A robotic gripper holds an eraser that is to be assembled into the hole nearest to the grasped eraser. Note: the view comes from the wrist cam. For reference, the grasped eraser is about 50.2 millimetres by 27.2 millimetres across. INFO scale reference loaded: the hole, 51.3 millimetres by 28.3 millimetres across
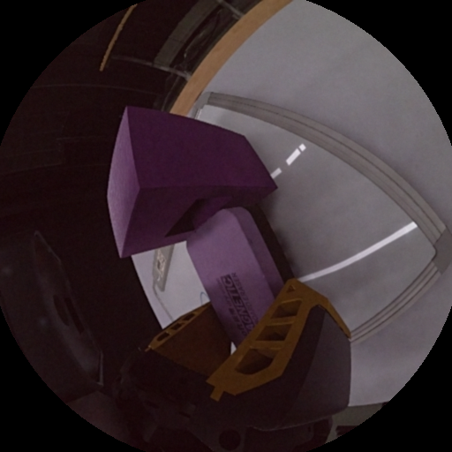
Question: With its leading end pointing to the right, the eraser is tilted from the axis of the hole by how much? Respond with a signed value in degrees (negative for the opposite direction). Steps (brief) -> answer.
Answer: Leading end at [216, 220]
50 mm back along its center line: [251, 292]
If it were straight, that would be at [250, 293]
The difference has a component of 0.7 px to the right
At about 1.64 px/mm, that's 0.7 / 1.64 = 0.4 mm
Its tail end leans asin(0.4 / 50) = 0° that way
So: 0

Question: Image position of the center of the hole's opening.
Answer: [195, 218]

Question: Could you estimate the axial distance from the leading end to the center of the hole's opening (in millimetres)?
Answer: 7.4 mm

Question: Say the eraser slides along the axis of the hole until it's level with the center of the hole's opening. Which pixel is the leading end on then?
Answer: [212, 210]
